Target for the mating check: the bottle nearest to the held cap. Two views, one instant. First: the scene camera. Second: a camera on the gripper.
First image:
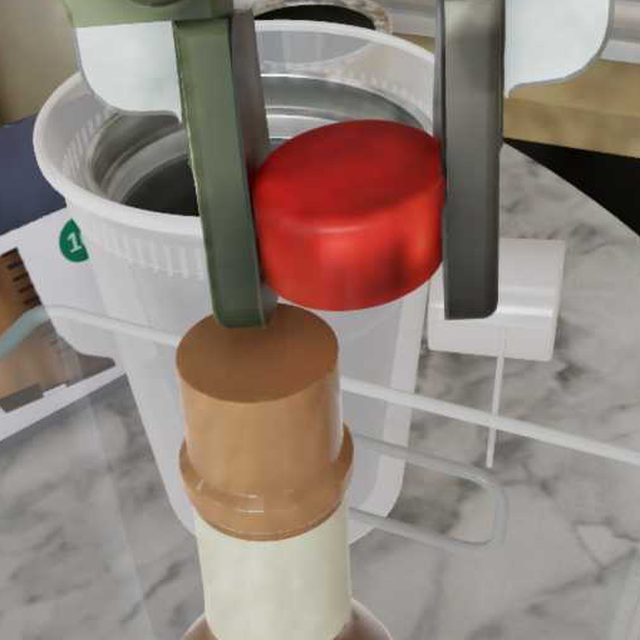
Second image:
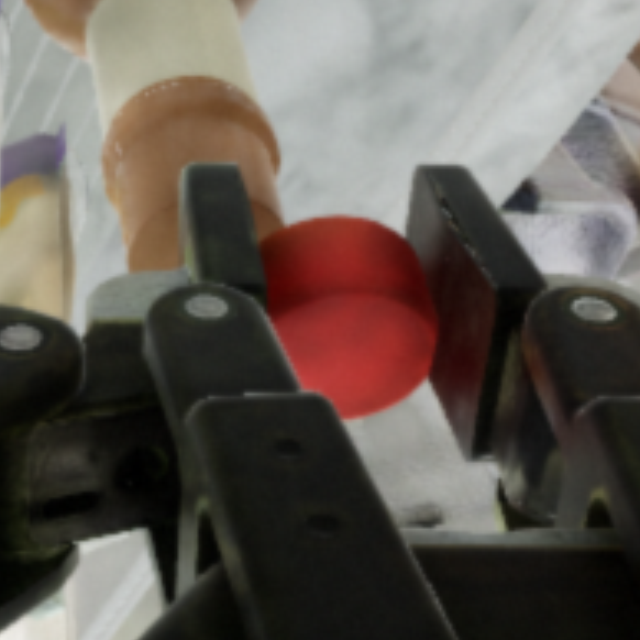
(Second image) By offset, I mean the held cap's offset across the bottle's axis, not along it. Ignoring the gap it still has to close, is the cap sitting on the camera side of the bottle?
Yes
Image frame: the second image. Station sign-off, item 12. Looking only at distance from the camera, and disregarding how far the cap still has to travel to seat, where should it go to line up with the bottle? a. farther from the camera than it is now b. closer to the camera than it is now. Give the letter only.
a
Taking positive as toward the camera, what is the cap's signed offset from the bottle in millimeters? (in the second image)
+1.4 mm
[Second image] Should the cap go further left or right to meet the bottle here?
left
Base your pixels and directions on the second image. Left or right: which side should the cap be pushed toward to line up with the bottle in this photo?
left
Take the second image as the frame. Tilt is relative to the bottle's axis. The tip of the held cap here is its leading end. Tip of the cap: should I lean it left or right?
Left.
